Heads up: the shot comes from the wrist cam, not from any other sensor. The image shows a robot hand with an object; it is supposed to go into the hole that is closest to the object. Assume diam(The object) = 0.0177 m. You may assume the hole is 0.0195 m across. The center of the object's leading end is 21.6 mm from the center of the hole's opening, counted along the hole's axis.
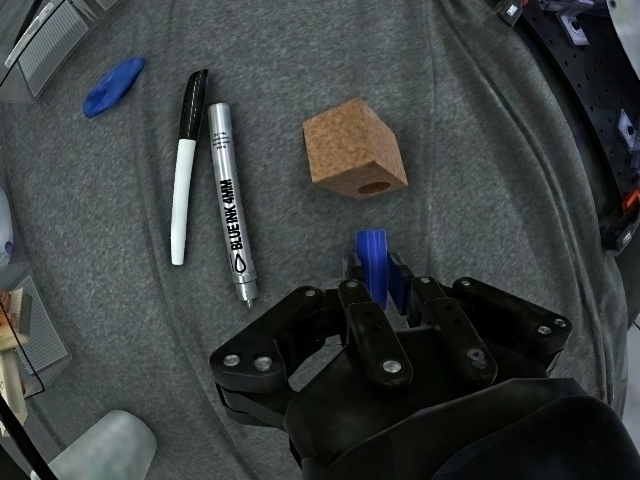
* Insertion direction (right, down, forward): [-0.16, -0.98, 0.14]
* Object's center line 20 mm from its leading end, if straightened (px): x=376, y=264
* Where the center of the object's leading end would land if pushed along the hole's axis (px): x=363, y=194
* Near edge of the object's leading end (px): x=369, y=230
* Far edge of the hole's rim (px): x=374, y=192
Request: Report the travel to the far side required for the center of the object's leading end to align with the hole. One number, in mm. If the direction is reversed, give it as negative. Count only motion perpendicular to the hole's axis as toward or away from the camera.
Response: -9.7
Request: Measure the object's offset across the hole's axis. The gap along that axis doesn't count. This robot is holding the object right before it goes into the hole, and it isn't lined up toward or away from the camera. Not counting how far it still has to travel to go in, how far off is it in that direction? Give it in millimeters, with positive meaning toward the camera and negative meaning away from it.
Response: -9.7 mm
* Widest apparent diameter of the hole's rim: 35 px
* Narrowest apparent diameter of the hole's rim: 10 px
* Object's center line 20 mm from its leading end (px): x=372, y=265
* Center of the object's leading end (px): x=370, y=230
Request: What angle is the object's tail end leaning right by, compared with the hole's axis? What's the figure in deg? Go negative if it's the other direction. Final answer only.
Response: -8
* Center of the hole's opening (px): x=373, y=188
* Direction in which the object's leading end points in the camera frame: [-0.05, -1.00, -0.02]
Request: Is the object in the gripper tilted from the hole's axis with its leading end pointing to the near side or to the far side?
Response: Near side
